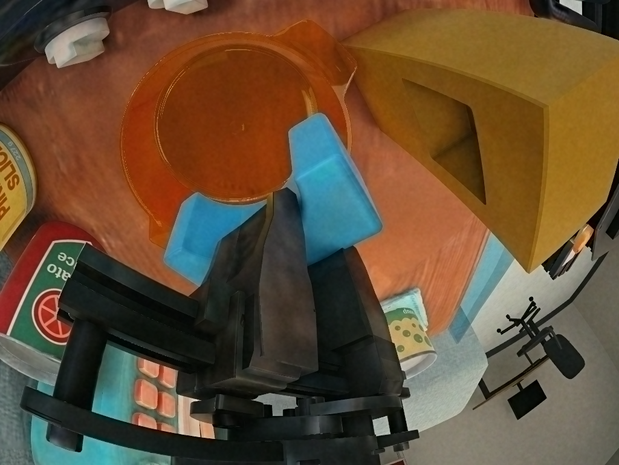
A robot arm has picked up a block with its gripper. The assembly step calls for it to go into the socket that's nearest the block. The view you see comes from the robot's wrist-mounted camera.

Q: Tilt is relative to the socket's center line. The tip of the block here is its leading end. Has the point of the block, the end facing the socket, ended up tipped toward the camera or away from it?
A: Toward the camera
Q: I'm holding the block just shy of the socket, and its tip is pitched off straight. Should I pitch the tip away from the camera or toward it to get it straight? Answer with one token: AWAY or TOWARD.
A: AWAY
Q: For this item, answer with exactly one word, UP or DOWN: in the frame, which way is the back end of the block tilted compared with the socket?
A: UP
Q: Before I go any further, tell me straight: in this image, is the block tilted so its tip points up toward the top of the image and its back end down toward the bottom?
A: No
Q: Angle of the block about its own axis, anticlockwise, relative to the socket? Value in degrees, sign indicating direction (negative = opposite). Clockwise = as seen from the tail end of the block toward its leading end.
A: 0
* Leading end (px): [354, 167]
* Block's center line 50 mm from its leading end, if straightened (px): [226, 251]
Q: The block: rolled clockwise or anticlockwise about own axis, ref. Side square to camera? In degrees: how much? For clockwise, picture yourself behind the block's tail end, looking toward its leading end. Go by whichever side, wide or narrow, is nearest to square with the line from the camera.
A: Clockwise, 35°
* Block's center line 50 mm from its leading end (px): [227, 237]
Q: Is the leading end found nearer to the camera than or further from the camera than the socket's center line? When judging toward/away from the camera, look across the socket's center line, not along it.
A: Further
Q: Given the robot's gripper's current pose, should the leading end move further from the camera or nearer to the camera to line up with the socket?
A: Nearer
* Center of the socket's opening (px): [446, 138]
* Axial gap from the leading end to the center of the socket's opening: 27.6 mm
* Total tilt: 8°
